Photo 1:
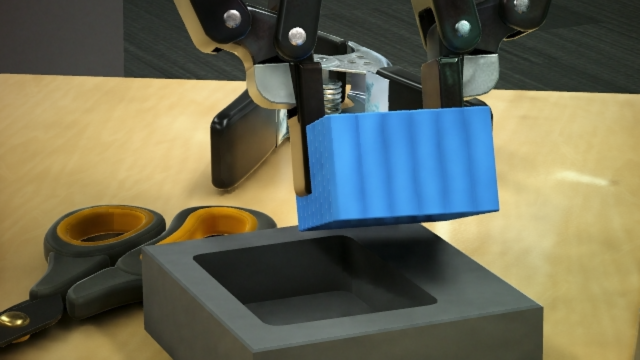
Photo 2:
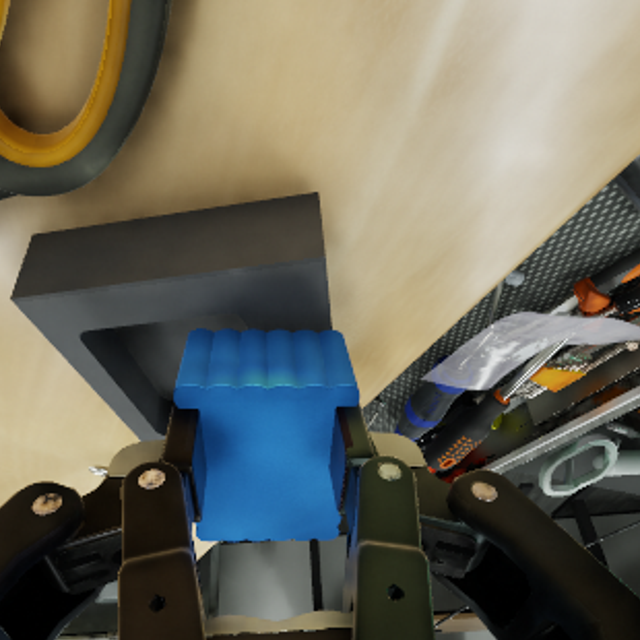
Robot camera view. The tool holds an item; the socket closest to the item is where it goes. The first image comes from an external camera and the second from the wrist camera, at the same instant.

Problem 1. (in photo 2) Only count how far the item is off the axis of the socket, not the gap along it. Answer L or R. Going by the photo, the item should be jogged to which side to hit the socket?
L
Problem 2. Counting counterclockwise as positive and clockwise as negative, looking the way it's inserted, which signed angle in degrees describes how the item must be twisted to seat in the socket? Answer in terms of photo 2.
11°
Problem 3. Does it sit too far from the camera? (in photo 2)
No.
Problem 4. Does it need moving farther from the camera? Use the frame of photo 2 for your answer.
Yes.
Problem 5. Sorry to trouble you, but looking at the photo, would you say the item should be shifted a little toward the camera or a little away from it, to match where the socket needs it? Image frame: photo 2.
away
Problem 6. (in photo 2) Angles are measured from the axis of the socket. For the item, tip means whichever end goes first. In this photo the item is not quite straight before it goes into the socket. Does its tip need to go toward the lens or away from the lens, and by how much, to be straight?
Toward the lens, 20°
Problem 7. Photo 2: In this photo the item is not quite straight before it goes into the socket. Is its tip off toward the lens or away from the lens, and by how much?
Away from the lens, 20°
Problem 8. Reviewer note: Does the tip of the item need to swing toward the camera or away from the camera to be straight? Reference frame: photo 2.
The tip needs to swing 20° toward the camera.
